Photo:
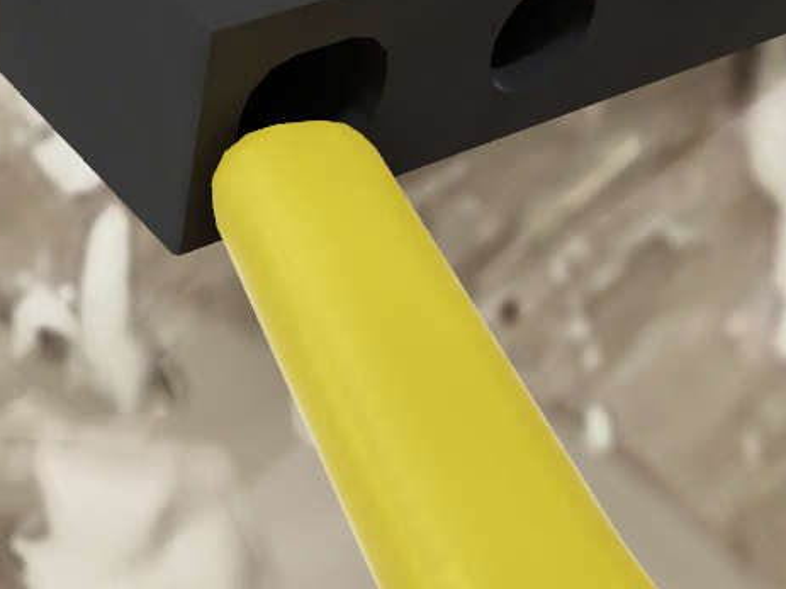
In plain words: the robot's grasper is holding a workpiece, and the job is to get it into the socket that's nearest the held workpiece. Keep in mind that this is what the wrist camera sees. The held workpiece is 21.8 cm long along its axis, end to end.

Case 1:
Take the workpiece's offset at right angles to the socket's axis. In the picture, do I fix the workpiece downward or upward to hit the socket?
Fix it upward in the picture.

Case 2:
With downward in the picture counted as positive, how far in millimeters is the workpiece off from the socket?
+5 mm

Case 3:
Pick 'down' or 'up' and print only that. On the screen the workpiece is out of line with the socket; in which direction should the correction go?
up

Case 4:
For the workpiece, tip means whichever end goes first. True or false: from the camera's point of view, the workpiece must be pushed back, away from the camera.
True

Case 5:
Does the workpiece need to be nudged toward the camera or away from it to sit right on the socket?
Away from it

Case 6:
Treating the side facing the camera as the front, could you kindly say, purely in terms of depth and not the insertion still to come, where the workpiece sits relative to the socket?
In front of it

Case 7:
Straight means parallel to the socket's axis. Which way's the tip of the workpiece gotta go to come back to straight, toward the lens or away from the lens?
Toward

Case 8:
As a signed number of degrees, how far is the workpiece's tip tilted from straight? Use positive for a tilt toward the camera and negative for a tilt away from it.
-12°

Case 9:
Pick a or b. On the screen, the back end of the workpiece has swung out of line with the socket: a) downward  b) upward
a
